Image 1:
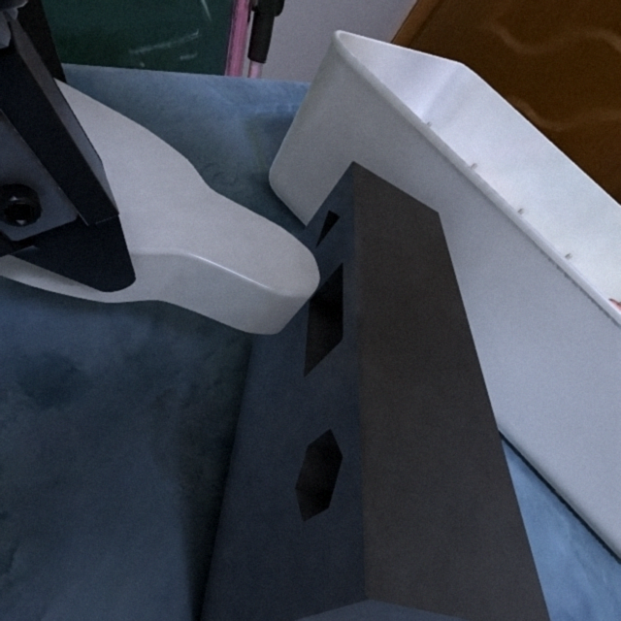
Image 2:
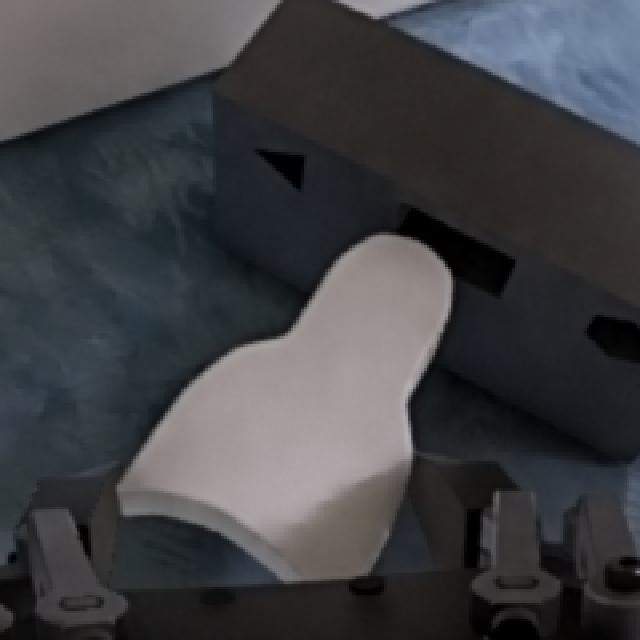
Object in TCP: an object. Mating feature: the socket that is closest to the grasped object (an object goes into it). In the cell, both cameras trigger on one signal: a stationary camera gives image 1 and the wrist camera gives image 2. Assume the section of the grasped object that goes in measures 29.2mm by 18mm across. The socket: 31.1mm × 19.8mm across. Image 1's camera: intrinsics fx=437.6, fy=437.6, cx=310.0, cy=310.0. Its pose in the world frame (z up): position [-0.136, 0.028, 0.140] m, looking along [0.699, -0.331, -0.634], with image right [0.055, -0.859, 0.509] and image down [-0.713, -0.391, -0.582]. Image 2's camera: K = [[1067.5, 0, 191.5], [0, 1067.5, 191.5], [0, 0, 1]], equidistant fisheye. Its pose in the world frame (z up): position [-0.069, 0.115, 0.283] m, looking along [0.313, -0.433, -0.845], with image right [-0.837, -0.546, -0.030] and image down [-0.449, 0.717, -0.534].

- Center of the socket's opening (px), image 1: (324, 317)
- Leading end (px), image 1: (305, 297)
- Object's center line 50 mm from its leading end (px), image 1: (141, 216)
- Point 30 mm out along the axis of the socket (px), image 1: (228, 274)
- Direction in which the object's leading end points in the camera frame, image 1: [0.85, 0.41, 0.34]
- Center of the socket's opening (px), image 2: (451, 251)
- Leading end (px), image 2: (415, 259)
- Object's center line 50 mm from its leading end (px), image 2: (310, 425)
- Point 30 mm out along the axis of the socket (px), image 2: (394, 348)
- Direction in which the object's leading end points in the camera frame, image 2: [0.55, -0.70, 0.45]
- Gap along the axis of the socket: 6 mm
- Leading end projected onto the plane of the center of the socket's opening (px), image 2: (426, 242)
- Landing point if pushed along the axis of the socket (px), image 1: (321, 304)
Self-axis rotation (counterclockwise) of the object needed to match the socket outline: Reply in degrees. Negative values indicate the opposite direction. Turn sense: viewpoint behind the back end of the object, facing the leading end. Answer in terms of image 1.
-1
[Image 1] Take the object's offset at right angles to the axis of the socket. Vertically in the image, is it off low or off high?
High
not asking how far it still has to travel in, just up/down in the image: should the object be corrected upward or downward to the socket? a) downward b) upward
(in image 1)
a
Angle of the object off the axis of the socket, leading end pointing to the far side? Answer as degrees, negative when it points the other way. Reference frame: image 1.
0
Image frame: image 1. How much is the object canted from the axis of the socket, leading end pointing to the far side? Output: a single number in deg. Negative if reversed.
0
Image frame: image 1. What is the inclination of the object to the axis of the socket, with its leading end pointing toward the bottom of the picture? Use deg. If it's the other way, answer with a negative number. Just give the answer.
+1
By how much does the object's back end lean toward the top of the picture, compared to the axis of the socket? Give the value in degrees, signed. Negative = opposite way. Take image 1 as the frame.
+1
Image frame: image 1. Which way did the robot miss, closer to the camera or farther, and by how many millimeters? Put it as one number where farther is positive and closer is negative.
+6 mm
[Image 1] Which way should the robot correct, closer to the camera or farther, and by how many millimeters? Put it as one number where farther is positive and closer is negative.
-6 mm
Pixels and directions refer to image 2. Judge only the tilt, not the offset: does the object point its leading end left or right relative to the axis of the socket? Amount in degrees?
Right, 1°
